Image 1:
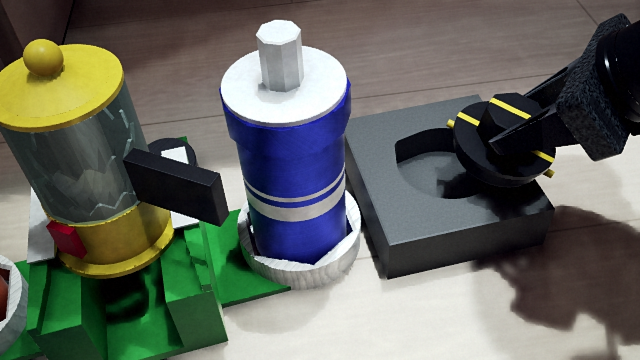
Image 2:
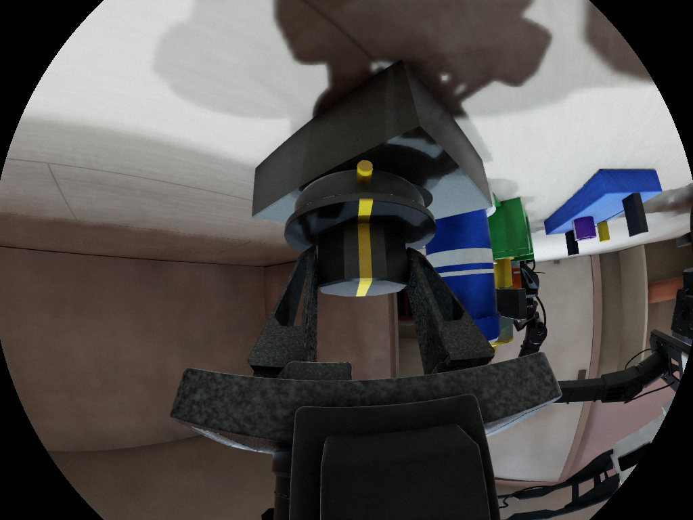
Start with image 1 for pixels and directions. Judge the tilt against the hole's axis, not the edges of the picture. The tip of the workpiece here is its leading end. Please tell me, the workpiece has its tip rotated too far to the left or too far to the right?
Too far to the left.

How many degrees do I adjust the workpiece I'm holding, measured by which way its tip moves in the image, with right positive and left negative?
10.3°

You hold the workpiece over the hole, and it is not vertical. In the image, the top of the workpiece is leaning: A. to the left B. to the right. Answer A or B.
B

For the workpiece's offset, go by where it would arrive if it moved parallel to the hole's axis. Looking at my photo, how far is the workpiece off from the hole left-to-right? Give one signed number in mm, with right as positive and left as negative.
+36.1 mm

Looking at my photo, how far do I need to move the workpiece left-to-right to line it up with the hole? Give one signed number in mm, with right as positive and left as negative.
-36.1 mm
